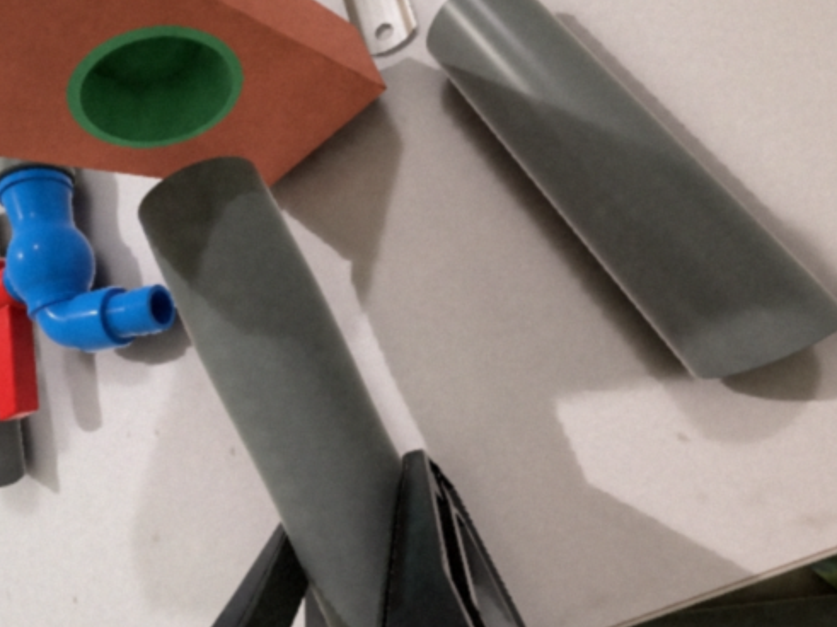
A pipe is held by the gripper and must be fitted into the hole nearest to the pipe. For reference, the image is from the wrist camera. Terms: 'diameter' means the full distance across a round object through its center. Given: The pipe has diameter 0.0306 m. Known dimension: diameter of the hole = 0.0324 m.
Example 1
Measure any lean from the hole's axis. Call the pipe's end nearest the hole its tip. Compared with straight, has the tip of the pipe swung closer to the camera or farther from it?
closer
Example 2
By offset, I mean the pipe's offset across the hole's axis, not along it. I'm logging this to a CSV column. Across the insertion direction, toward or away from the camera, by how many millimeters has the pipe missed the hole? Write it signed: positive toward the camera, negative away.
-15.5
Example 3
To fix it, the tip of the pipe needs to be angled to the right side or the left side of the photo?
It needs to be angled to the right side.
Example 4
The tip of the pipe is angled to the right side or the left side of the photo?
It is angled to the left side.
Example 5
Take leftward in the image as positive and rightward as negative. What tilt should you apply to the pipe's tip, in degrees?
-7.0°
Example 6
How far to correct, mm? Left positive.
1.3 mm
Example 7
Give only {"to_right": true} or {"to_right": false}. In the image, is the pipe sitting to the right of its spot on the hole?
{"to_right": true}
